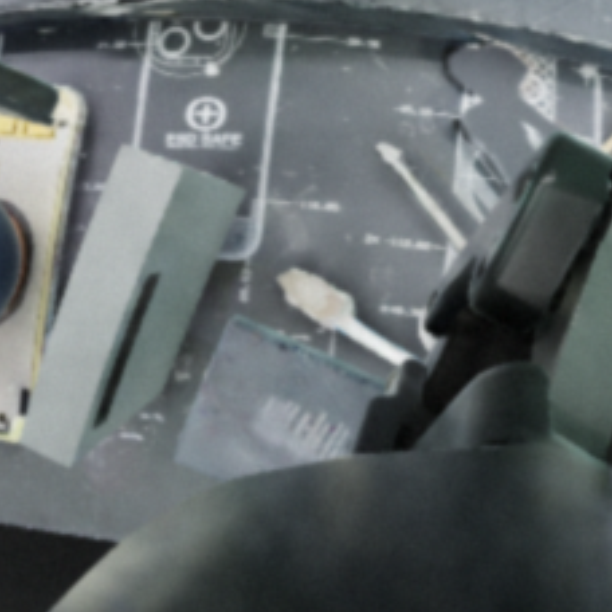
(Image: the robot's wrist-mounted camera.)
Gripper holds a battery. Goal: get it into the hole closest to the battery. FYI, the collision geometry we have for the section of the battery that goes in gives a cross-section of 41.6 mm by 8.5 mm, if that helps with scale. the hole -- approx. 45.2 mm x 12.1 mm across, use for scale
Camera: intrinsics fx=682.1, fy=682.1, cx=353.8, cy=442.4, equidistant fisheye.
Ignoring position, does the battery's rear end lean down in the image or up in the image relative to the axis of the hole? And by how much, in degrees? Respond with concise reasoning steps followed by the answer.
Leading end at (199, 387)
30 mm back along its center line: (305, 435)
If it were straight, that would be at (305, 436)
The difference has a component of 0.4 px up in the image
At about 3.91 px/mm, that's 0.4 / 3.91 = 0.1 mm
Its rear end leans asin(0.1 / 30) = 0° that way
Answer: 0°
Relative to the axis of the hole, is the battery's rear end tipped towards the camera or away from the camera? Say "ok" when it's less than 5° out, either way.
ok
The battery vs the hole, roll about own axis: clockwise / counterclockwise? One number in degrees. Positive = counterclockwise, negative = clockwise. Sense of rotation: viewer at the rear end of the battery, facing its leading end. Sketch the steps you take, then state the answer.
Across its leading end, its midline runs from (172, 456) to (229, 314)
Matched to the hole, that would run from (171, 457) to (229, 313)
So it's rolled about 2° counterclockwise
Answer: +2
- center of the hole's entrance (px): (124, 352)
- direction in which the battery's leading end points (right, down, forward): [-0.91, -0.41, -0.12]
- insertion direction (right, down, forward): [-0.91, -0.41, -0.11]
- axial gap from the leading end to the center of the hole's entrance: 26.9 mm
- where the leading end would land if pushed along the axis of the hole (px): (107, 345)
